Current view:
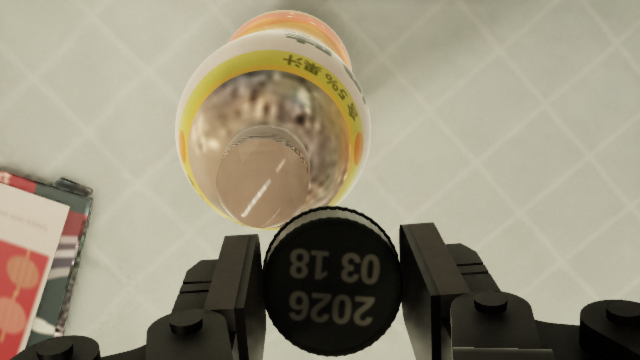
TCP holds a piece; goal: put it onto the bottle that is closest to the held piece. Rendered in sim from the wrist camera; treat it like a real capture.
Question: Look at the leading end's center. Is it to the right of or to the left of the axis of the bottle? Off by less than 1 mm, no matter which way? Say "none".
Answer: right
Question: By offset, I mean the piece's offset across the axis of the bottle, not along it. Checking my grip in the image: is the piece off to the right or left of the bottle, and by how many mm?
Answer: Right, 18 mm
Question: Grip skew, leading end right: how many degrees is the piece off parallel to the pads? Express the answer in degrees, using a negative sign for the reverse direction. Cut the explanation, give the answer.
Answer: 0
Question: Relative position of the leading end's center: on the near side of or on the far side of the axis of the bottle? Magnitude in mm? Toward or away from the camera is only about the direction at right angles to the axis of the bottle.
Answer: far side, 8 mm
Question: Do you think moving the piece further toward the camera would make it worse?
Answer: No
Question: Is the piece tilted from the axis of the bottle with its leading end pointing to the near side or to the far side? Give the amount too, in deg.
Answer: far side, 13 degrees
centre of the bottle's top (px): (262, 184)
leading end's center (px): (331, 273)
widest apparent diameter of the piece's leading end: 137 px
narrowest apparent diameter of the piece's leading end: 135 px
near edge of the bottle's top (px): (264, 139)
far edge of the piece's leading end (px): (326, 341)
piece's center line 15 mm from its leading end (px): (333, 286)
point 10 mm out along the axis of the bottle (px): (259, 195)
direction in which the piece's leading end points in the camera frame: [-0.01, -0.05, 1.00]
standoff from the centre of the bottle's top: 38 mm
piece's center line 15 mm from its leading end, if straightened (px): (333, 302)
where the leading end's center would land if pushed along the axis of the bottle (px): (327, 217)
